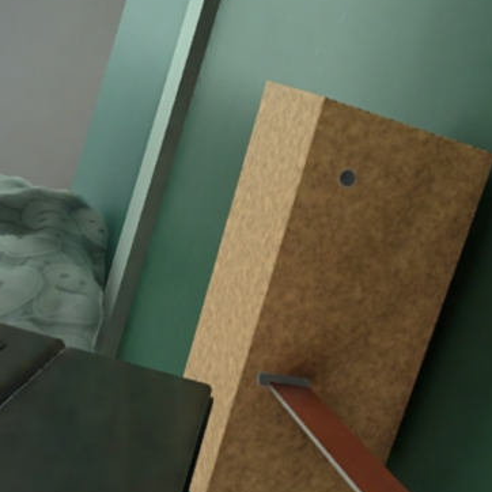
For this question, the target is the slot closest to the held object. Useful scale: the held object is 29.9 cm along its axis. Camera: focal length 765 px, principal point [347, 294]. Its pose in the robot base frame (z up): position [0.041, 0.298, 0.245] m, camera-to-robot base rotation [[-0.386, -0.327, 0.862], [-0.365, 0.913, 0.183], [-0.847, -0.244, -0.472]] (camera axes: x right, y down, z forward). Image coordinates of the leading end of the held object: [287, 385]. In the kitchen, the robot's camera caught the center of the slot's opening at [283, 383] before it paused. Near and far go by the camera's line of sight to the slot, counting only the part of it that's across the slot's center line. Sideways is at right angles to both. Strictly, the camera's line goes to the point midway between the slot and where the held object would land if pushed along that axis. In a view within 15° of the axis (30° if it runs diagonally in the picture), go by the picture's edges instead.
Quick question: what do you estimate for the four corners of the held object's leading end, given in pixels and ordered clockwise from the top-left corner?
[267, 381], [308, 386], [307, 390], [266, 385]
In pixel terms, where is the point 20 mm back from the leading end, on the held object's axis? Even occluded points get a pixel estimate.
[322, 425]
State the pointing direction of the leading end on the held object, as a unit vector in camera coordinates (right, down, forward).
[-0.41, -0.29, 0.86]
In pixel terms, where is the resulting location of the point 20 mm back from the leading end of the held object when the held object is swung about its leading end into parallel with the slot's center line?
[319, 429]
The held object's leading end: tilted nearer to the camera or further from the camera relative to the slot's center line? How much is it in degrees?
1° further
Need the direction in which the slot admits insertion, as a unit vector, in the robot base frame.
[1.00, 0.00, 0.00]
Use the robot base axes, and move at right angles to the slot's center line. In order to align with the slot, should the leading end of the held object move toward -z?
No
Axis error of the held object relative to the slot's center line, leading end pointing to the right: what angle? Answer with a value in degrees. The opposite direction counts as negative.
-2
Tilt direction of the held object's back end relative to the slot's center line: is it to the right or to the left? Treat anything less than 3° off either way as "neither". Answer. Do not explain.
neither
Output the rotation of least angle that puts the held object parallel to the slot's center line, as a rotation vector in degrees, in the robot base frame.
[0, 1, -2]
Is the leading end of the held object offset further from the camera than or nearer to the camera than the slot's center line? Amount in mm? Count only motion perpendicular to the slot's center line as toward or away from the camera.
0.6 mm further
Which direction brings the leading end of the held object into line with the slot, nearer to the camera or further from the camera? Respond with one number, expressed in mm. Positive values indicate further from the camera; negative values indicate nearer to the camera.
-0.6
